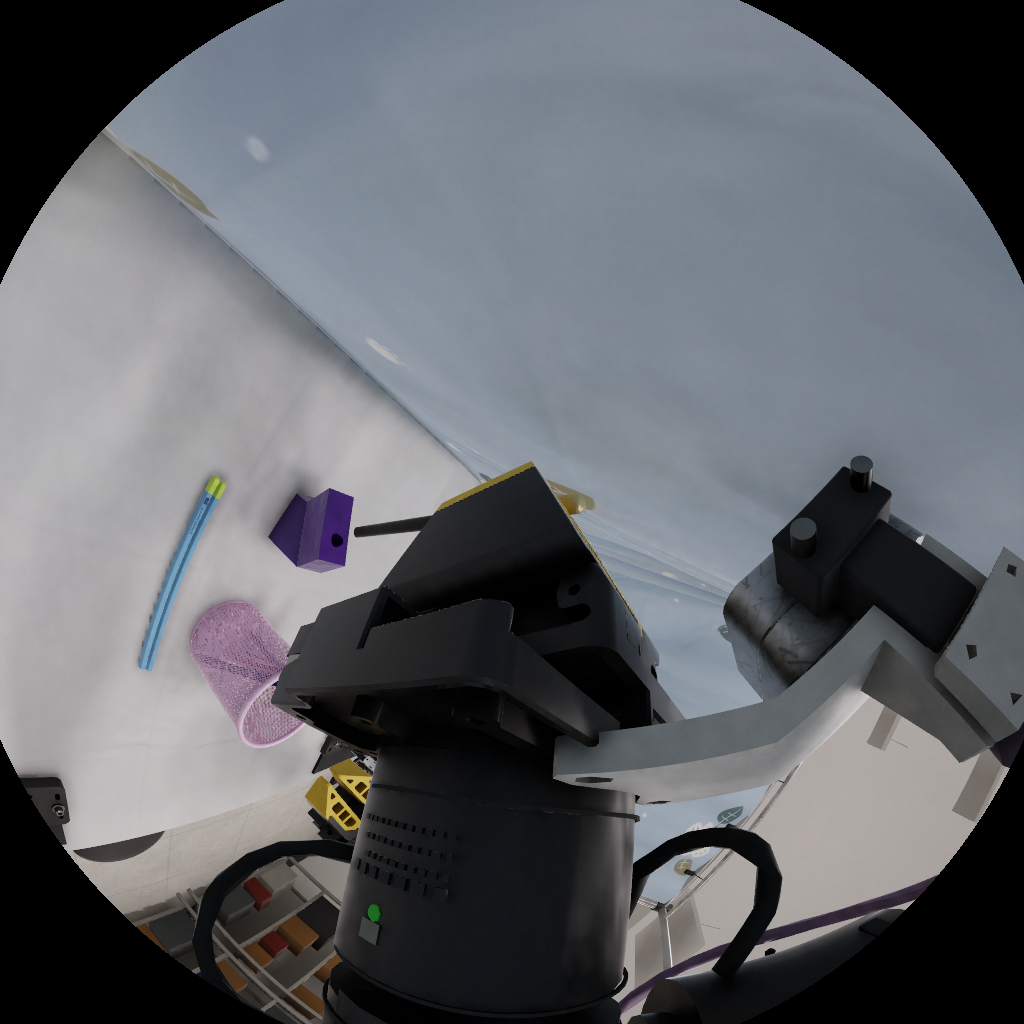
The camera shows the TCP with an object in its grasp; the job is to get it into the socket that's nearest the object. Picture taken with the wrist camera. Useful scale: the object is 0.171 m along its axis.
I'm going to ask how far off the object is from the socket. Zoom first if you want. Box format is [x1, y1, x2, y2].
[310, 490, 410, 590]
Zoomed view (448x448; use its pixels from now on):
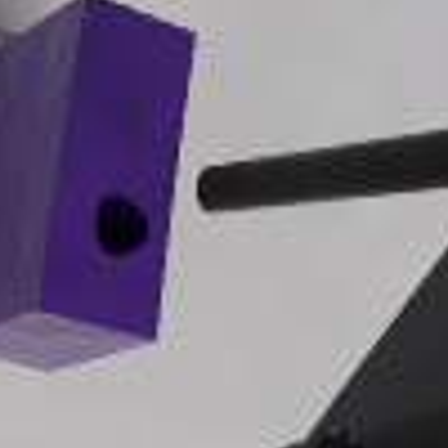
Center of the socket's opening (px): (120, 225)
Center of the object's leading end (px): (216, 190)
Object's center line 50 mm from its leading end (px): (383, 168)
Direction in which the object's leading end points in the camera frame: [-0.74, 0.10, 0.67]
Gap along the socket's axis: 2.29 cm
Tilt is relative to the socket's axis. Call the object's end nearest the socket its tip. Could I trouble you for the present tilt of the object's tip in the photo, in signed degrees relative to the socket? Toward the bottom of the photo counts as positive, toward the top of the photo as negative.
-6°
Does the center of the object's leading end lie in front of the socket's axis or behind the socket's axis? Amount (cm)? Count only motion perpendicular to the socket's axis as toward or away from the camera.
Behind, 0.43 cm
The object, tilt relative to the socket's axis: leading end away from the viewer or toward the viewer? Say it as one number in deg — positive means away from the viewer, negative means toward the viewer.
+10
